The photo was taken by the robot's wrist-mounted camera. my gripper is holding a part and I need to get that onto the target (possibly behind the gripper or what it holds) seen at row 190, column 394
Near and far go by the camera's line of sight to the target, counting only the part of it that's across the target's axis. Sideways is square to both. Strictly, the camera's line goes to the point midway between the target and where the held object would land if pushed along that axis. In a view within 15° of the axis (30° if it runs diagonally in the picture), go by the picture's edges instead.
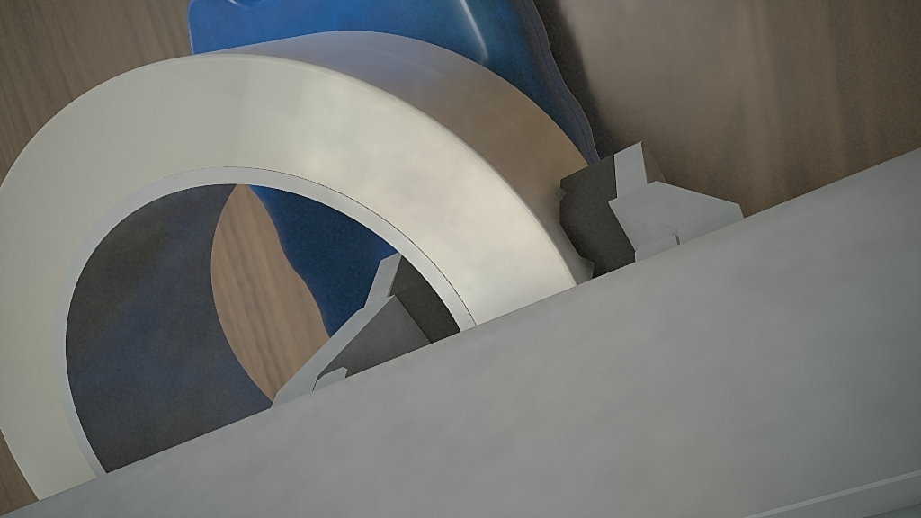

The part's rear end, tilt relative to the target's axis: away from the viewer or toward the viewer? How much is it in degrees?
9 degrees toward
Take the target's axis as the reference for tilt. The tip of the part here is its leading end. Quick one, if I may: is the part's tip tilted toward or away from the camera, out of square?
Away
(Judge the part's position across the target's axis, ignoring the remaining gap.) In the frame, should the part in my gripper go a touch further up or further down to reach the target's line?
up
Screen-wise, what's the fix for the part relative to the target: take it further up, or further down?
Take it further up on the screen.
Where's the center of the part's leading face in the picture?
(367, 300)
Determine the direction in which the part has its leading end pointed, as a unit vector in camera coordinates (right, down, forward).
[0.25, -0.32, 0.91]
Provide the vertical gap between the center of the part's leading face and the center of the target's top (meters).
0.0215
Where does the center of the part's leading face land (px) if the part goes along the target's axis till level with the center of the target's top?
(410, 266)
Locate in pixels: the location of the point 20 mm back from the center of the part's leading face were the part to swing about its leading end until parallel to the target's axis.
(318, 338)
